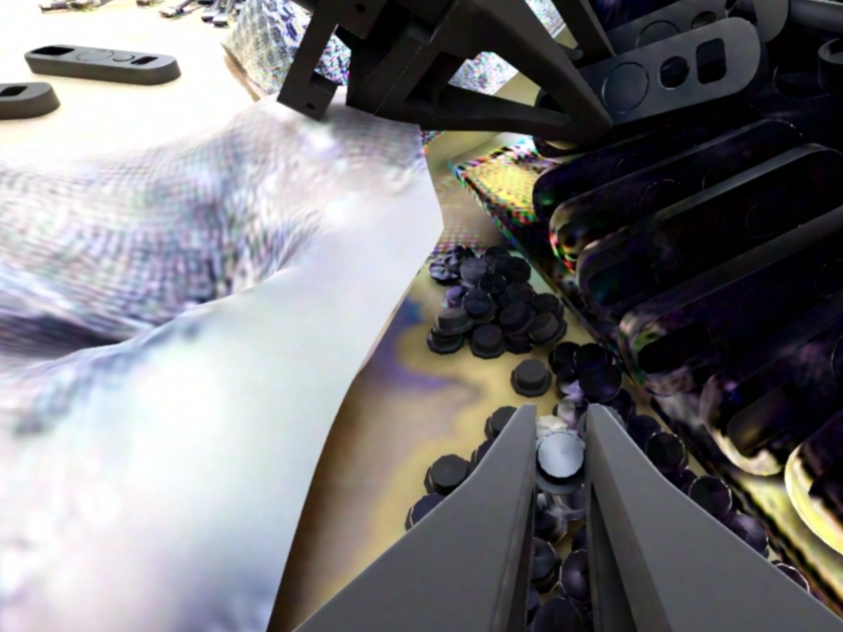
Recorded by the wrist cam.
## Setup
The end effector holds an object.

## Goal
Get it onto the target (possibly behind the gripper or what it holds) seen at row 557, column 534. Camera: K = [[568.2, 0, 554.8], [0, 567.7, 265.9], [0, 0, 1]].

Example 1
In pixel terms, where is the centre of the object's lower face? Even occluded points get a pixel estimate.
(559, 463)

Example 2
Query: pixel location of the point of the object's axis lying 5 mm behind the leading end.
(560, 454)

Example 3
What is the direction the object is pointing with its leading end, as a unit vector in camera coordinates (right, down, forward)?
[-0.03, 0.63, 0.77]

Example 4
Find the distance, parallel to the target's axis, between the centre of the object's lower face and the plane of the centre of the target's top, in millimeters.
25.2 mm

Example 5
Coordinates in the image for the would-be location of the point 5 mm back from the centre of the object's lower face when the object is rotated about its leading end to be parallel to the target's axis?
(561, 449)

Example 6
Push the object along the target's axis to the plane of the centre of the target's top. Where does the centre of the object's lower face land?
(554, 525)

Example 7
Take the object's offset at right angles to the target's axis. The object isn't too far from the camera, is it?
Yes, it is.

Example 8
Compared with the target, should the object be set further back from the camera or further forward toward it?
Further forward

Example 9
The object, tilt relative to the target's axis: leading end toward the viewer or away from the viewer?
away
